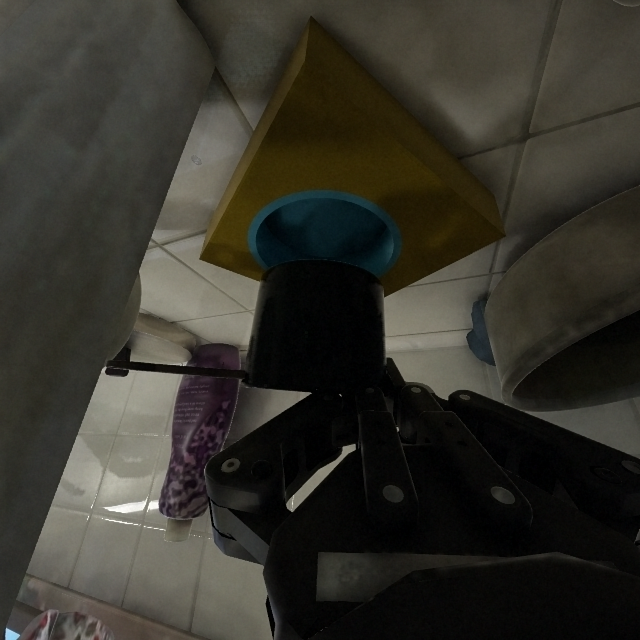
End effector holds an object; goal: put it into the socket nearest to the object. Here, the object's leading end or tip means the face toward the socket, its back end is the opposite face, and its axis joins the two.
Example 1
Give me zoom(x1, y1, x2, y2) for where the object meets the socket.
zoom(130, 110, 480, 460)
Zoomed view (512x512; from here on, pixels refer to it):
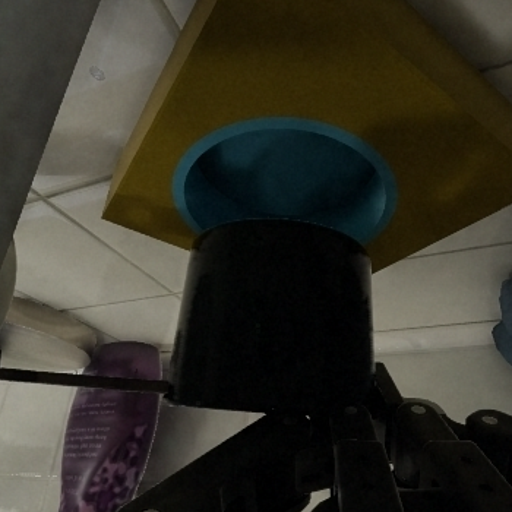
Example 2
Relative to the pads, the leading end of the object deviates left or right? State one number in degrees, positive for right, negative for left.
+3.9
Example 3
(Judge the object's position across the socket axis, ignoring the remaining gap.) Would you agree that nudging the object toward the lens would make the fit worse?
No
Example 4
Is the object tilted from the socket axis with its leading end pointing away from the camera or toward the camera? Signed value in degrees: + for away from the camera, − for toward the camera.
-11.3
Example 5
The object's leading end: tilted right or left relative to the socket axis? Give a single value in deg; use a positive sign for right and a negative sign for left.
+1.1
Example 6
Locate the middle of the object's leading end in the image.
[281, 253]
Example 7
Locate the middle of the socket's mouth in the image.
[284, 208]
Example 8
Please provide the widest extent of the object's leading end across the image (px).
174 px
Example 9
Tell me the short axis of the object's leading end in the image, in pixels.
63 px
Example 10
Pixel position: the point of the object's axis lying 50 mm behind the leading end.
[272, 379]
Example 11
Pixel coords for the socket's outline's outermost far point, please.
[281, 259]
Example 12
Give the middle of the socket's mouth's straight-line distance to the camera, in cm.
16.3 cm
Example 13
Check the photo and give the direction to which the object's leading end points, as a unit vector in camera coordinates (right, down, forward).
[0.07, -0.97, 0.23]
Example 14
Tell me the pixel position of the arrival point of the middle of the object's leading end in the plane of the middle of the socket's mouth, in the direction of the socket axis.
[282, 228]
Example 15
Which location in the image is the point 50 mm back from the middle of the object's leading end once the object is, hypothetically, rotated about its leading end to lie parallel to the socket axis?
[274, 375]
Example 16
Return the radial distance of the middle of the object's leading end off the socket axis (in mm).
13.5 mm
